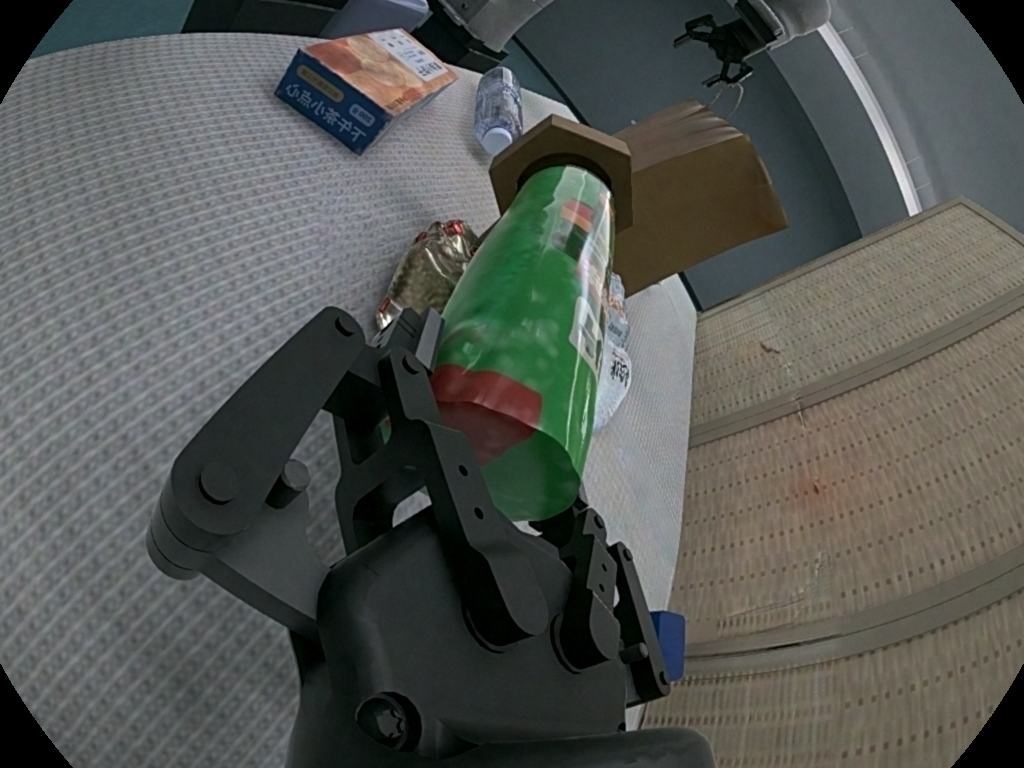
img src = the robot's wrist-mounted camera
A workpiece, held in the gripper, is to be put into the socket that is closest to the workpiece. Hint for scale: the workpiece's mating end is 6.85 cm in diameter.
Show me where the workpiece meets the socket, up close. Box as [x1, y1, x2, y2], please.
[260, 0, 880, 620]
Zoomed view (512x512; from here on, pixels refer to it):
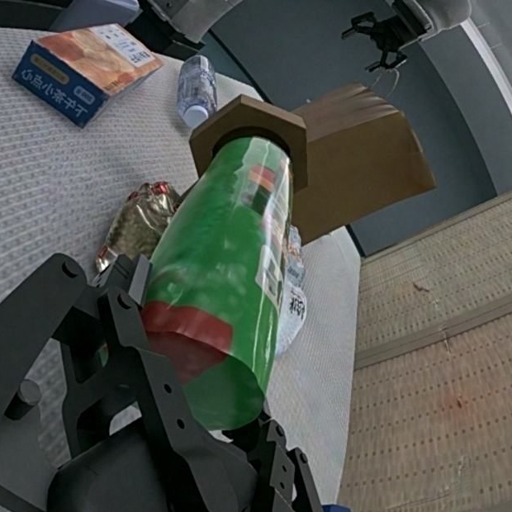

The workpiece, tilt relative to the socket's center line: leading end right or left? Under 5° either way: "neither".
right

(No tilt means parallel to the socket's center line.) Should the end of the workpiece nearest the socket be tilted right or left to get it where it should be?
left

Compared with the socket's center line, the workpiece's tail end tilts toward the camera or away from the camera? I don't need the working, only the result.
toward

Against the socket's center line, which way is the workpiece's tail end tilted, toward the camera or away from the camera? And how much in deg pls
8° toward

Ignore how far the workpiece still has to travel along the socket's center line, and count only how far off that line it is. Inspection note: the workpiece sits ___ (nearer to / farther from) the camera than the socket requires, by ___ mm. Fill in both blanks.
Nearer to, 3.4 mm
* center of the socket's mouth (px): (251,163)
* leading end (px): (252,174)
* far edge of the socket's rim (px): (252,196)
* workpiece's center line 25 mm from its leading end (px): (248,186)
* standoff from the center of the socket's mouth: 27.5 mm
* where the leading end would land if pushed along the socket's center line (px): (251,159)
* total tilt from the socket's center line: 11°
